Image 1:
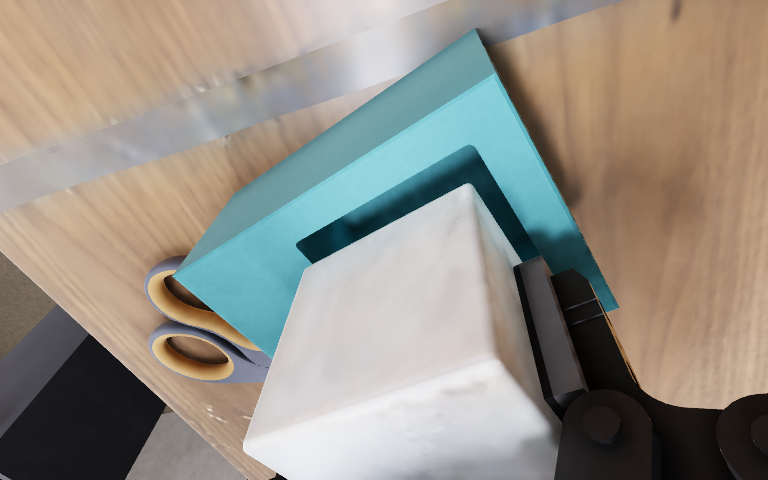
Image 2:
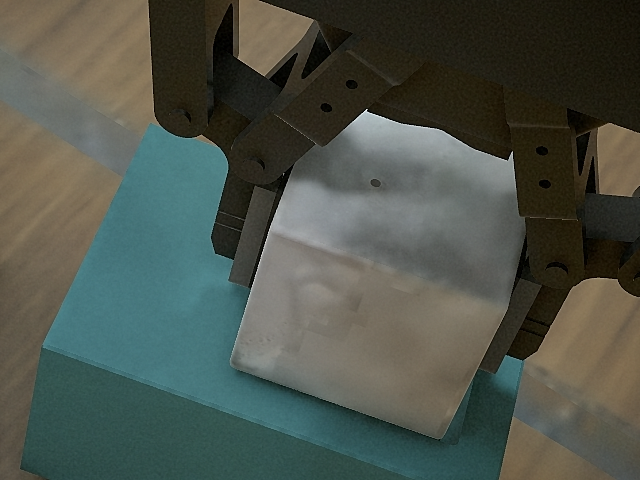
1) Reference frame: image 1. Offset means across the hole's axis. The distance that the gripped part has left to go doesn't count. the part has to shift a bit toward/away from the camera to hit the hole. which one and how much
toward, 5.1 mm
